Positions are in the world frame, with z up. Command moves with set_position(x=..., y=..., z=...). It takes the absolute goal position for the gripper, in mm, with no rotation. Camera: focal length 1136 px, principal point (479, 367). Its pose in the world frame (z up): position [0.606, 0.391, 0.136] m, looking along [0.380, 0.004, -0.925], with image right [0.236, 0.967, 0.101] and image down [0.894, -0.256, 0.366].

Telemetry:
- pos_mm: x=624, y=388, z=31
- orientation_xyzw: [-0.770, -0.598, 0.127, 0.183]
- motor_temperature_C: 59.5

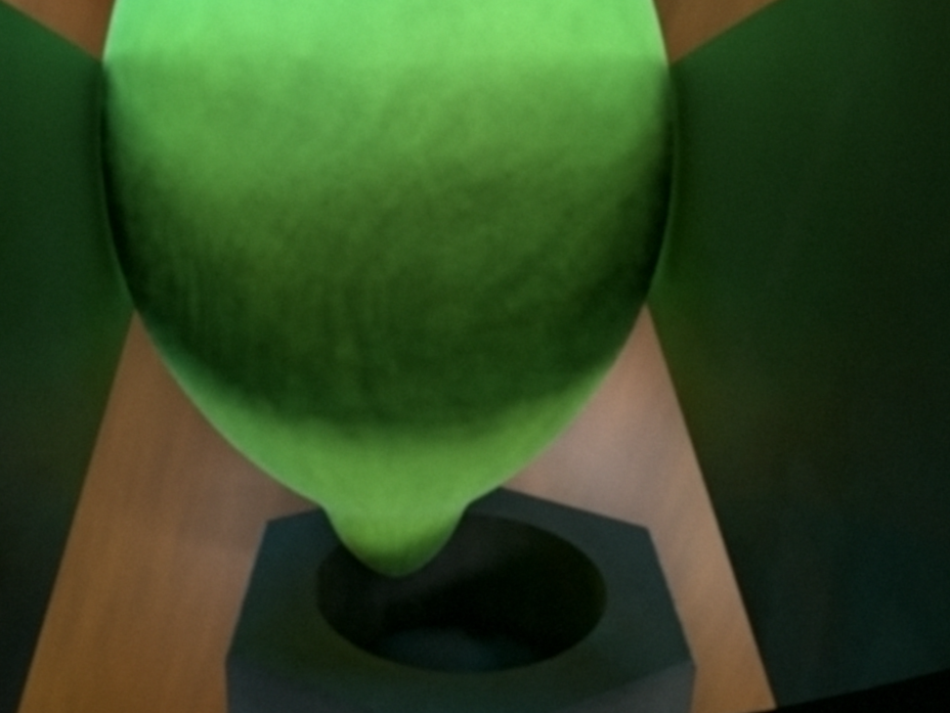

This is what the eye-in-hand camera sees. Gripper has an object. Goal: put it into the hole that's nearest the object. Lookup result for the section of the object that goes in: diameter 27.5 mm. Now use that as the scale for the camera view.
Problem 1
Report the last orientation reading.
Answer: [-0.770, -0.598, 0.127, 0.183]
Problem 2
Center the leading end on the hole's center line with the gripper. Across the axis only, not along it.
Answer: set_position(x=626, y=394, z=31)
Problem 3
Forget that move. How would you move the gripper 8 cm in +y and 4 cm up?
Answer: set_position(x=624, y=468, z=71)
